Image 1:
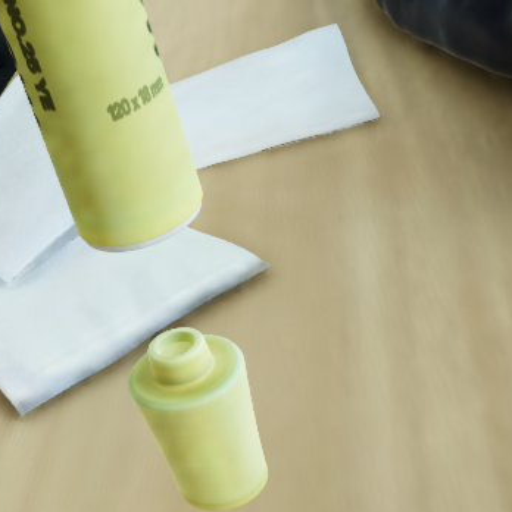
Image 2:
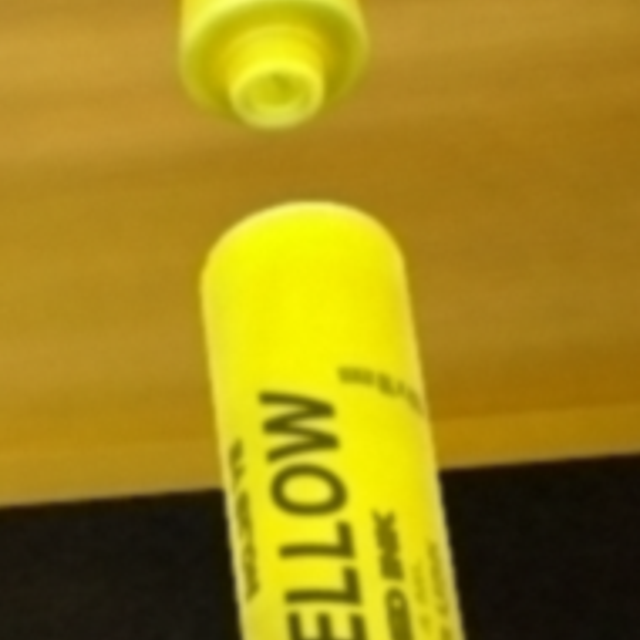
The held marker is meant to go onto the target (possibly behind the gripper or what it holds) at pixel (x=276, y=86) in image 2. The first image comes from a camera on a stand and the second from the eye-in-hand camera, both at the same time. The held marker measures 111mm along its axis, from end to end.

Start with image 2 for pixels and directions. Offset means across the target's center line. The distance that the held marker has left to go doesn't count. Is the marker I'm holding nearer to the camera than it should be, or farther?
It's nearer than it should be.

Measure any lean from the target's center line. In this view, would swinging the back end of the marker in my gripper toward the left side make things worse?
No
